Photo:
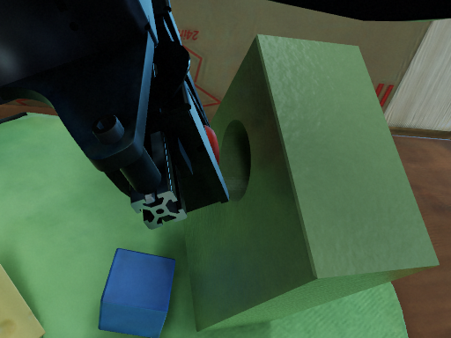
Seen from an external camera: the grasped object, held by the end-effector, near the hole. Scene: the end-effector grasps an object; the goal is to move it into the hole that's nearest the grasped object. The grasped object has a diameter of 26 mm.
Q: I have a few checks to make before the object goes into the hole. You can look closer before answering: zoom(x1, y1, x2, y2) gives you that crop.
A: zoom(160, 50, 340, 230)
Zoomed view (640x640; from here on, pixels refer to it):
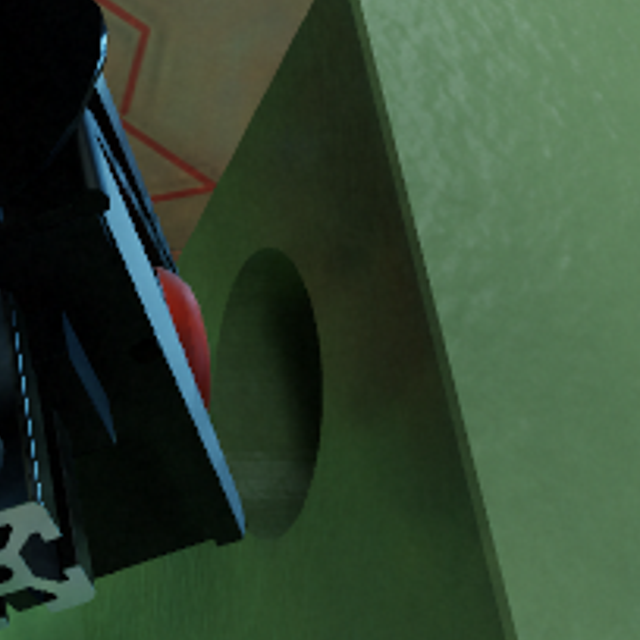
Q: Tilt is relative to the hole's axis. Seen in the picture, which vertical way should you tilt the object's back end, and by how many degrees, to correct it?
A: Up, 8°
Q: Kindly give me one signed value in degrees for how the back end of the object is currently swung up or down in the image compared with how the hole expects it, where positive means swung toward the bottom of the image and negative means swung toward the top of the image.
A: +8°
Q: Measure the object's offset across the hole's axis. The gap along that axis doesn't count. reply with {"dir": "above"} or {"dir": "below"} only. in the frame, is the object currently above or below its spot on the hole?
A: {"dir": "above"}
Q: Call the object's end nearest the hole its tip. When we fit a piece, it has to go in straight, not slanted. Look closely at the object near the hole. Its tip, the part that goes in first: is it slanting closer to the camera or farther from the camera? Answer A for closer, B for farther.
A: A
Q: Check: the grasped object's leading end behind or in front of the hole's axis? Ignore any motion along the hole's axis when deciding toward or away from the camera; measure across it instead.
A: in front
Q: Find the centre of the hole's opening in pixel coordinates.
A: (263, 394)
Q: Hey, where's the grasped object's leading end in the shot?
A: (205, 352)
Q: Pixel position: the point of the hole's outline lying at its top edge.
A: (264, 247)
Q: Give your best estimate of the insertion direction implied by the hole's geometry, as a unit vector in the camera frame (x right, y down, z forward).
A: [0.94, 0.00, 0.35]
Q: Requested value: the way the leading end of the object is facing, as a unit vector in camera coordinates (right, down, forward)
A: [0.98, -0.14, 0.15]
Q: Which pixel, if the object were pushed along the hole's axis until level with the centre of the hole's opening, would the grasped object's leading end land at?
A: (294, 353)
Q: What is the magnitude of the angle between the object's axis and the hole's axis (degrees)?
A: 14
